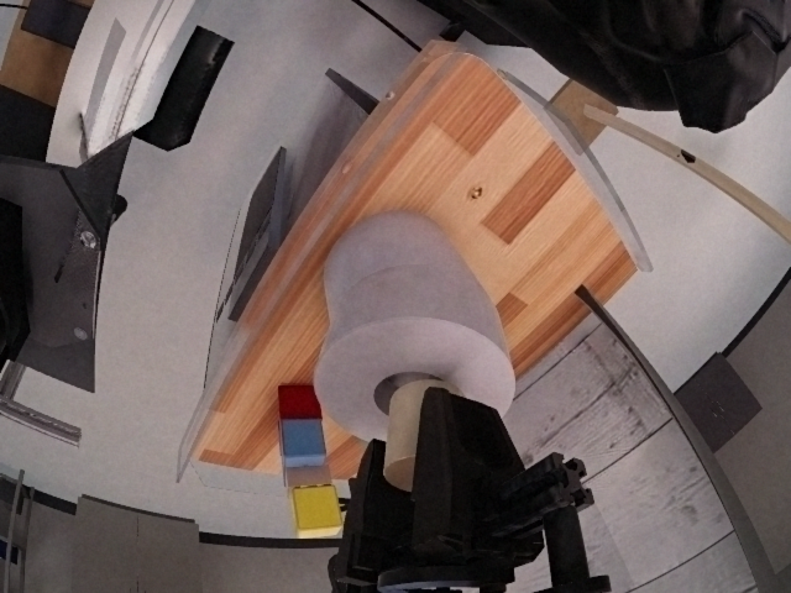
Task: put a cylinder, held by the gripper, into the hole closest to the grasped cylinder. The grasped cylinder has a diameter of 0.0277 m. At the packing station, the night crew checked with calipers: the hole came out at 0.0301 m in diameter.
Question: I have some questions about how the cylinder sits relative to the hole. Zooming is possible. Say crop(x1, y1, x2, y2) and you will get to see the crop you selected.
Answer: crop(340, 320, 530, 510)
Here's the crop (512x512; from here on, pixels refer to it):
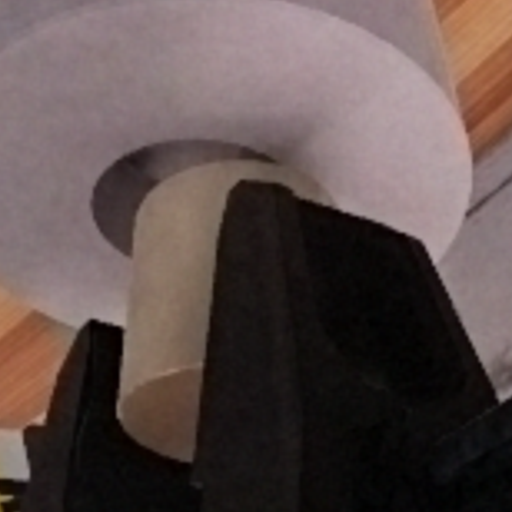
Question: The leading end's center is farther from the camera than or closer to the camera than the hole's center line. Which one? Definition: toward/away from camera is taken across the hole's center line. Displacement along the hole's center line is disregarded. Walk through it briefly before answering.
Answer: Leading end at (238, 226), hole at (198, 213)
Gap along the axis ≈ 4.2 mm
Pushed straight in, it lands at (238, 203)
Its miss has a component of 10.9 px closer to the camera
Scale that way ≈ 4.58 px/mm
Offset = 10.9 / 4.58 = 2.4 mm
Answer: Closer
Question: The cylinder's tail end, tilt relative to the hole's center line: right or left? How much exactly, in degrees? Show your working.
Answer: Leading end at (238, 226)
10 mm back along its center line: (238, 286)
If it were straight, that would be at (237, 286)
The difference has a component of 1.0 px right
At about 7.85 px/mm, that's 1.0 / 7.85 = 0.1 mm
Its tail end leans asin(0.1 / 10) = 1° that way, so its leading end points left
Answer: 1 degree right
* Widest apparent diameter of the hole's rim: 215 px
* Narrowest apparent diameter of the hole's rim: 136 px
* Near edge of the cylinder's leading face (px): (241, 157)
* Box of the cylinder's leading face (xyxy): [135, 157, 340, 285]
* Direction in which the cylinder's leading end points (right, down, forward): [0.06, -0.55, 0.83]
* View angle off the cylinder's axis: 51 degrees
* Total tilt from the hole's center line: 1 degree
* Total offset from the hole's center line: 6.0 mm
